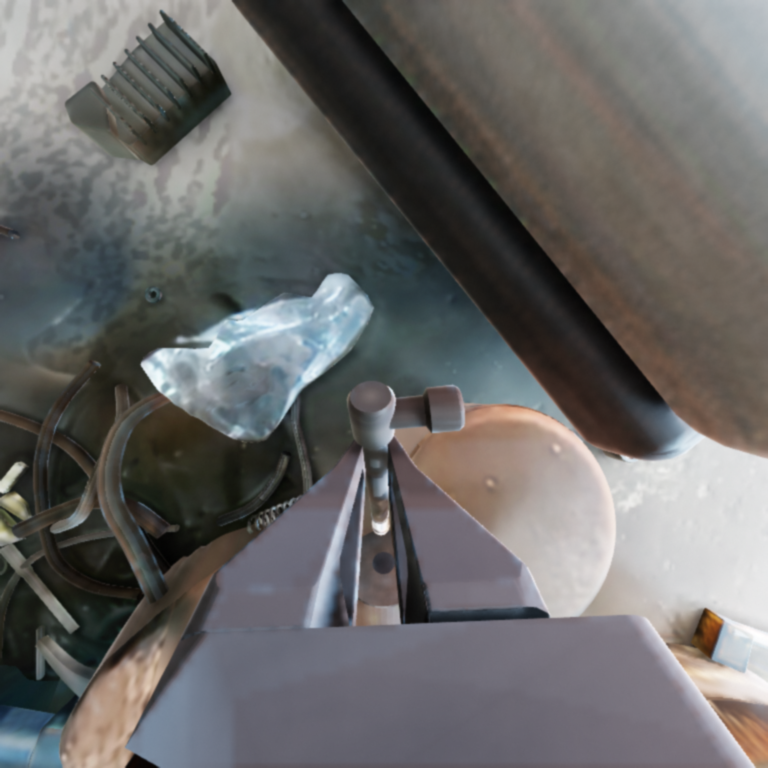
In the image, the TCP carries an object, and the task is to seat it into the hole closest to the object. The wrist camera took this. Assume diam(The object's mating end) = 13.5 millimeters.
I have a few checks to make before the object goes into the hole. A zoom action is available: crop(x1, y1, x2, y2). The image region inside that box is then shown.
crop(260, 430, 420, 590)
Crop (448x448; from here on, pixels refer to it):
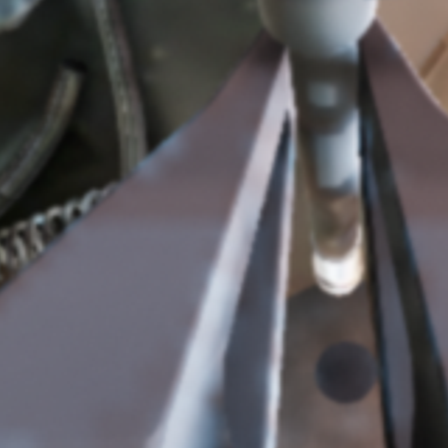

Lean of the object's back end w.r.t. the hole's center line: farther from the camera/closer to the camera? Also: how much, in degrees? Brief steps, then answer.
If it were straight, the object would be seen about 43° from end-on
It's seen about 14° from end-on
Its back end leans 43 - 14 = 29° closer to the camera, so its leading end points farther from the camera
Answer: 29° closer

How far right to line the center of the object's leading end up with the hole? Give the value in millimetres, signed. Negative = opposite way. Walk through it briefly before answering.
Leading end at (338, 268), hole at (346, 371)
Gap along the axis ≈ 29.0 mm
Pushed straight in, it lands at (342, 346)
Its miss has a component of 2.6 px left
Scale that way ≈ 3.52 px/mm
Offset = 2.6 / 3.52 = 0.7 mm
Answer: 0.7

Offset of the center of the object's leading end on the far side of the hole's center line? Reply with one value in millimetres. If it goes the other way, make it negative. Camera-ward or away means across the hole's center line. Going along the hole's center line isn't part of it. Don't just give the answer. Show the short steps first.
Leading end at (338, 268), hole at (346, 371)
Gap along the axis ≈ 29.0 mm
Pushed straight in, it lands at (342, 346)
Its miss has a component of 24.5 px farther from the camera
Scale that way ≈ 3.41 px/mm
Offset = 24.5 / 3.41 = 7.2 mm
Answer: 7.2

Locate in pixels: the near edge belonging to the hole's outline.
(347, 403)

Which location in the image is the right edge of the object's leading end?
(362, 267)

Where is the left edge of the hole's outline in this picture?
(314, 373)

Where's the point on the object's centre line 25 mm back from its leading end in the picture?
(336, 241)

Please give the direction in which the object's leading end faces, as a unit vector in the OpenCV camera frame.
[0.01, 0.69, 0.73]

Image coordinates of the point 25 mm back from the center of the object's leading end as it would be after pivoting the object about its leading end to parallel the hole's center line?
(334, 195)

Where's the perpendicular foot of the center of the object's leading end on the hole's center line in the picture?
(342, 291)
